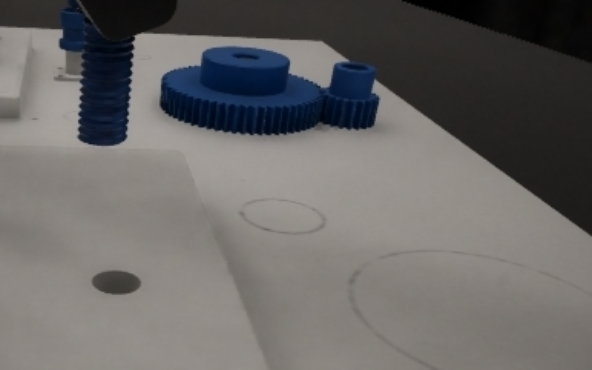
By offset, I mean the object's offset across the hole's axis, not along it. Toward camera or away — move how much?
2.7 mm away from the camera.

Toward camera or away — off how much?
2.7 mm toward the camera.

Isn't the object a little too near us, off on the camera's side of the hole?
Yes

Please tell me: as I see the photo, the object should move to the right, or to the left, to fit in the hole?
To the right

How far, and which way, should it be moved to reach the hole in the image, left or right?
3.5 mm right
